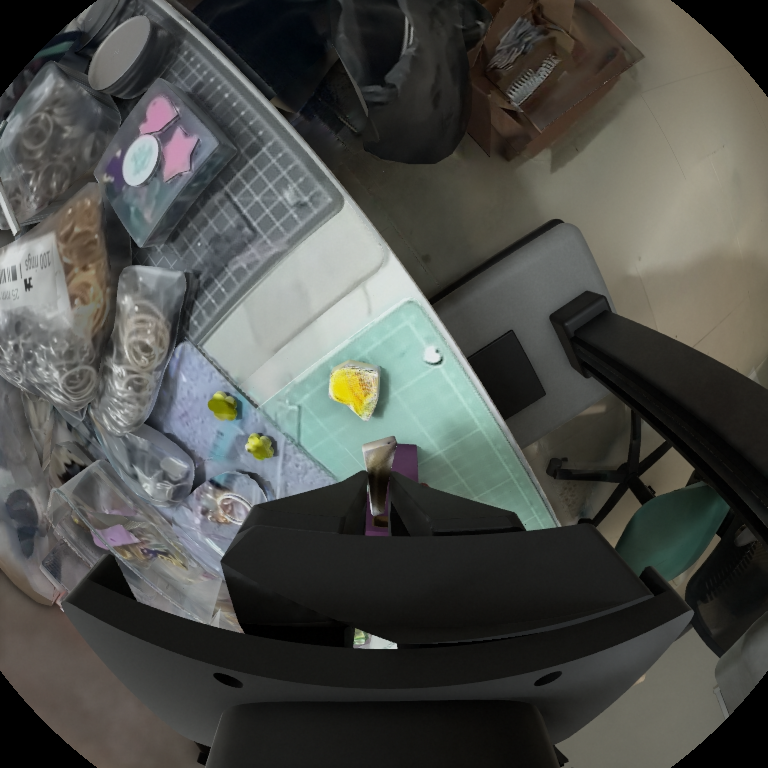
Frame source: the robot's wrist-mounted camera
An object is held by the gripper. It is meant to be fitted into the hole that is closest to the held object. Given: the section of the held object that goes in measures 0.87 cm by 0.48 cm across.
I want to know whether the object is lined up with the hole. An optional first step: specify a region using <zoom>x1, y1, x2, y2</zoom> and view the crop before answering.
<zoom>320, 450, 420, 550</zoom>
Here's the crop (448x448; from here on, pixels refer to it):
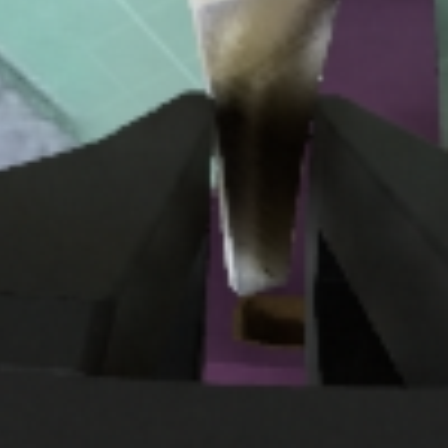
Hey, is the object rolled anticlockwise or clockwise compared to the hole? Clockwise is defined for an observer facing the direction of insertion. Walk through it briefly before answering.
Across its leading end, its midline runs from [228, 281] to [285, 272]
Matched to the hole, that would run from [228, 274] to [286, 279]
So it's rolled about 18° anticlockwise
So: Anticlockwise
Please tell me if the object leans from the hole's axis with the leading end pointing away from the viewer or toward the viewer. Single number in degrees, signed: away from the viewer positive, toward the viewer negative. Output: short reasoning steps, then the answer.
Leading end at [257, 277]
30 mm back along its center line: [264, 70]
If it were straight, that would be at [268, 43]
The difference has a component of 24.9 px toward the viewer
At about 6.68 px/mm, that's 24.9 / 6.68 = 3.7 mm
Its back end leans asin(3.7 / 30) = 7° that way, so its leading end points away from the viewer
So: 7
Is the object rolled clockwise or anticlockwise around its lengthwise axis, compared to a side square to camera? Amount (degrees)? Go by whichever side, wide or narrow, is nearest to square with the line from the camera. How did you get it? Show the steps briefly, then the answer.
Across its leading end, its midline runs from [228, 281] to [285, 272]
Square to the camera, that would run from [227, 275] to [286, 278]
So it's rolled about 15° anticlockwise
So: Anticlockwise, 15 degrees
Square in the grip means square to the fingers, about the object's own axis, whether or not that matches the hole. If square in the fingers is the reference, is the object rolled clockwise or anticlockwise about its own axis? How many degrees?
Anticlockwise, 14 degrees
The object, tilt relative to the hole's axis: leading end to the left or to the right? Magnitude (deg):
0 degrees
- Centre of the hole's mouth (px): [291, 322]
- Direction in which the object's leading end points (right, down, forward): [-0.04, 0.86, 0.50]
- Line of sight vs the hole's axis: 43 degrees
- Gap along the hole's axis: 4.7 mm
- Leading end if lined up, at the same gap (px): [293, 290]
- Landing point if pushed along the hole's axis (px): [255, 308]
